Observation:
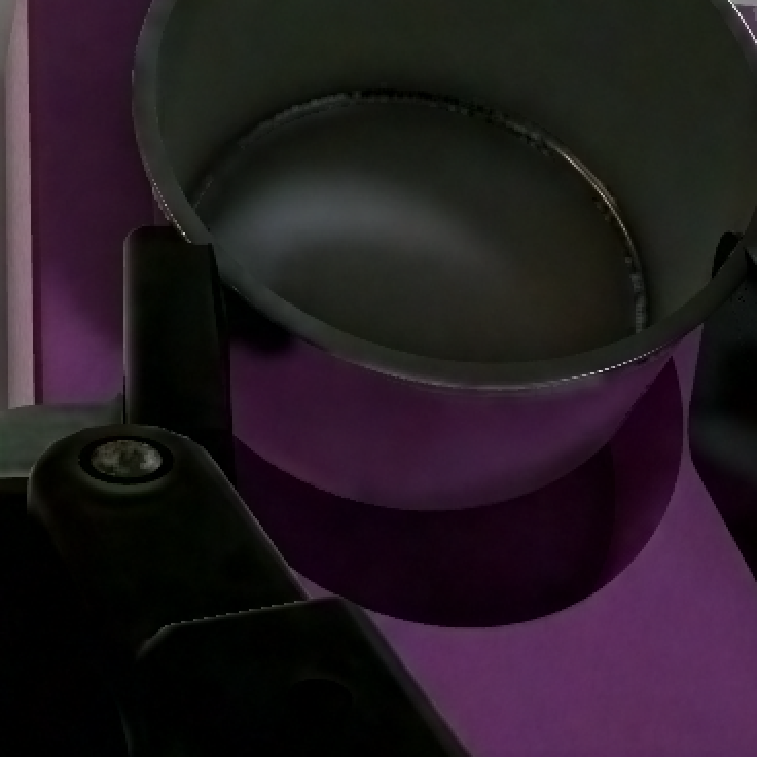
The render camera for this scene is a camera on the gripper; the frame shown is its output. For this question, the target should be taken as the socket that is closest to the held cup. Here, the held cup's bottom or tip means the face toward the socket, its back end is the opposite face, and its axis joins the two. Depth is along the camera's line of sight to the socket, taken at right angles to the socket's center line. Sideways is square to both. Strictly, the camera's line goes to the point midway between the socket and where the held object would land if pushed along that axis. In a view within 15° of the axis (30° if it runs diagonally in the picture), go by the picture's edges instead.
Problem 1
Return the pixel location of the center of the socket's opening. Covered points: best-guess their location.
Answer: [433, 374]

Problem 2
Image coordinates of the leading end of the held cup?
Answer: [406, 290]

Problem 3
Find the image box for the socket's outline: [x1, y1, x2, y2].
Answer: [174, 151, 683, 628]

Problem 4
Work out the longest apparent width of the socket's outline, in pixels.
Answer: 533 px

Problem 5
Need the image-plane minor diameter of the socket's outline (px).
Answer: 447 px

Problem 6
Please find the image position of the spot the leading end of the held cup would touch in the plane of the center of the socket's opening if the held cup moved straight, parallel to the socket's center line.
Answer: [384, 329]

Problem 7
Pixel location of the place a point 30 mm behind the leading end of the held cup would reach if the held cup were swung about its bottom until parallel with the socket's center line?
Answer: [505, 118]

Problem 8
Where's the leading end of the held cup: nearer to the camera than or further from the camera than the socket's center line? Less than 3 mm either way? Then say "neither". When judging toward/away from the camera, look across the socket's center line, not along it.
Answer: neither

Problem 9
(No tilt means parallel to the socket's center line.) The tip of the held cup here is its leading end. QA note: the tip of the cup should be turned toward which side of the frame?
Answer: Left
